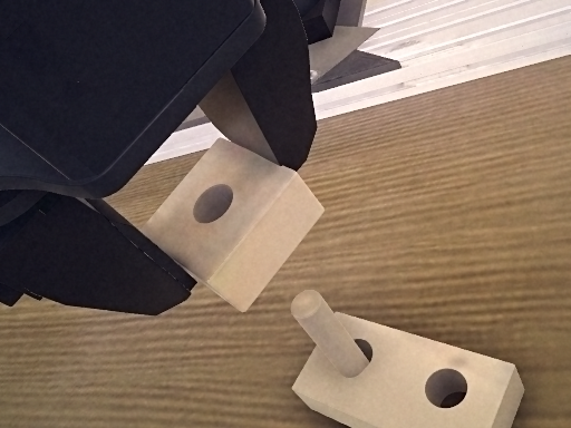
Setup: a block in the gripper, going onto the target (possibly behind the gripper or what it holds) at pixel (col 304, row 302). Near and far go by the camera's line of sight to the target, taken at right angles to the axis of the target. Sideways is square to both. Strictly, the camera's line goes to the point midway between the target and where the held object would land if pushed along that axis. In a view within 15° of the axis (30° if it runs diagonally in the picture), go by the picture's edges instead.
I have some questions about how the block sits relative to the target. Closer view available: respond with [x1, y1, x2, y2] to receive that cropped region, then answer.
[140, 140, 380, 380]
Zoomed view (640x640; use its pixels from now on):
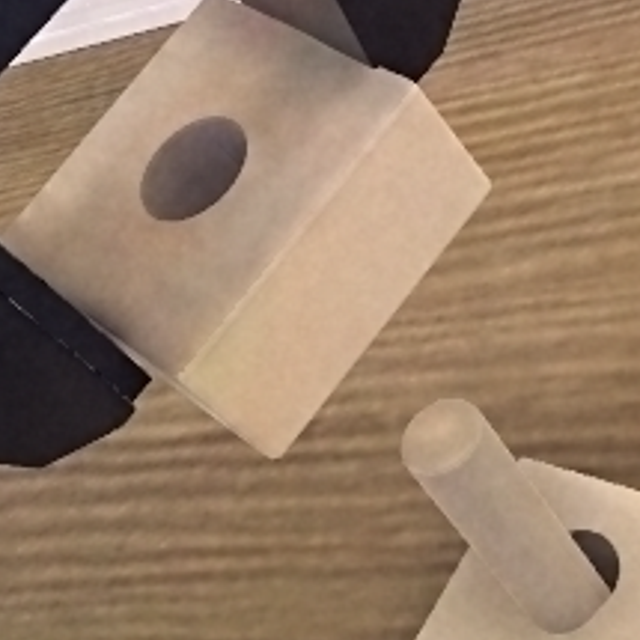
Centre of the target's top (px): (438, 434)
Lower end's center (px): (286, 259)
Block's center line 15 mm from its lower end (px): (193, 166)
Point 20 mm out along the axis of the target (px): (346, 314)
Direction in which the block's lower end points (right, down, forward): [0.46, 0.54, 0.70]
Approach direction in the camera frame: [0.44, 0.64, 0.63]
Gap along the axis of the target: 27.5 mm
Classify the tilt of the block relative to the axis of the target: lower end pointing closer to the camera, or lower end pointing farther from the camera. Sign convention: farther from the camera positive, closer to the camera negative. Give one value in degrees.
5
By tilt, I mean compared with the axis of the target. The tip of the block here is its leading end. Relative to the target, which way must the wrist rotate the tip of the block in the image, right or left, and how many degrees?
Left, 5 degrees
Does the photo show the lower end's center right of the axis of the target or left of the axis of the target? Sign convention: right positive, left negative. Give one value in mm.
-1.2
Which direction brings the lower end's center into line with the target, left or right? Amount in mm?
Right, 1.2 mm
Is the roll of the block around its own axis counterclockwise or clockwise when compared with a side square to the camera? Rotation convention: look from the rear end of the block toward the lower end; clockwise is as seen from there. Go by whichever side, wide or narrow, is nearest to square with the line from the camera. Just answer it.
Counterclockwise
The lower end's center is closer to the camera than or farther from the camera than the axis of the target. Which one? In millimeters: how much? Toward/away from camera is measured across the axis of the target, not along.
Farther, 2.3 mm
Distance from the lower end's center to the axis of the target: 2.6 mm
